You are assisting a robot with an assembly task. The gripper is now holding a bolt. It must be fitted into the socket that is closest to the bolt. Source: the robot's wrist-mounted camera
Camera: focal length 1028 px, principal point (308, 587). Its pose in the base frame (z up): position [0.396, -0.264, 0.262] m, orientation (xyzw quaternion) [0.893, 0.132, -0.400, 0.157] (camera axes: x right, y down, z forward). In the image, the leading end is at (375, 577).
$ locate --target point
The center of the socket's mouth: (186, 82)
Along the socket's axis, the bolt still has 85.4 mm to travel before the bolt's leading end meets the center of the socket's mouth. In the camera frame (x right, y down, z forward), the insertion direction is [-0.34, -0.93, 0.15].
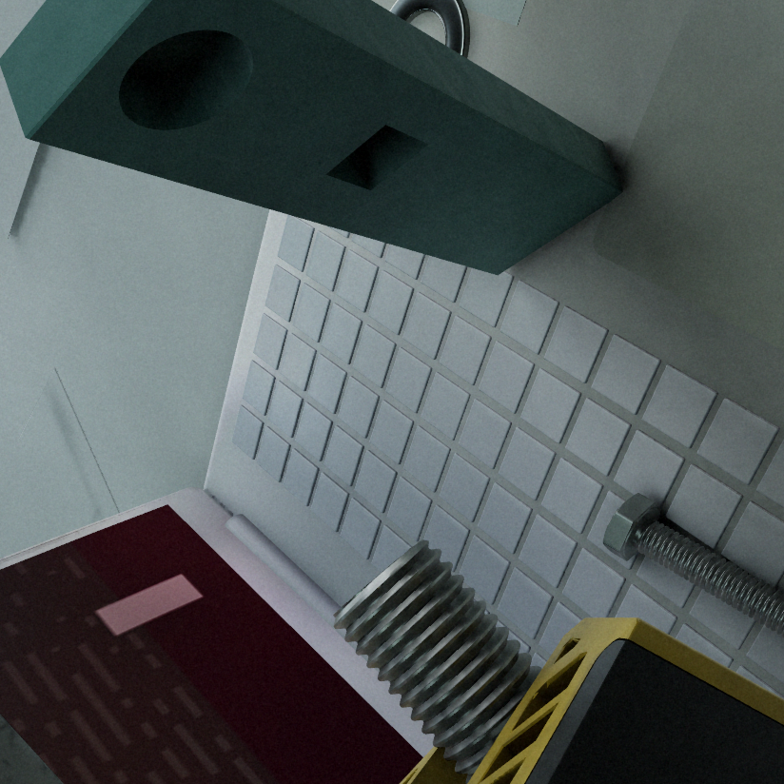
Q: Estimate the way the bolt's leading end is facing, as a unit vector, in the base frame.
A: [-0.72, 0.61, 0.32]
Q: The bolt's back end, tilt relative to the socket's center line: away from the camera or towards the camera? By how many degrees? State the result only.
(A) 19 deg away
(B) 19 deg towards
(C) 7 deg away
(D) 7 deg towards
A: C
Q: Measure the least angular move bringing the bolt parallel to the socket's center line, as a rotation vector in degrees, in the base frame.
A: [-14, -12, -9]
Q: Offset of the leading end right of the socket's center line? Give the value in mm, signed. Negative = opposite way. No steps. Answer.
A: 0.5
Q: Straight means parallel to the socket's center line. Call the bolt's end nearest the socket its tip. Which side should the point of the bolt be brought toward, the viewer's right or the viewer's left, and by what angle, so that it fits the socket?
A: The viewer's right, 20°
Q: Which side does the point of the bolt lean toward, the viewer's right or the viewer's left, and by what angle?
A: The viewer's left, 20°
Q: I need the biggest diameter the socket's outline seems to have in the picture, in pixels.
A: 141 px
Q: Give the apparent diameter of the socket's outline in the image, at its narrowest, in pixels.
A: 90 px
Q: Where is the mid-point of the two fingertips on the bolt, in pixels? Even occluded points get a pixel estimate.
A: (545, 698)
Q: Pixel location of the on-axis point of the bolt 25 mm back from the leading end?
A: (486, 708)
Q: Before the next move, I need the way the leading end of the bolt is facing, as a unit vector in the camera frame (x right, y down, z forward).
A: [-0.64, -0.76, 0.05]
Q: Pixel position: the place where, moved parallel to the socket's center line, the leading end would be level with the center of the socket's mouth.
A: (188, 80)
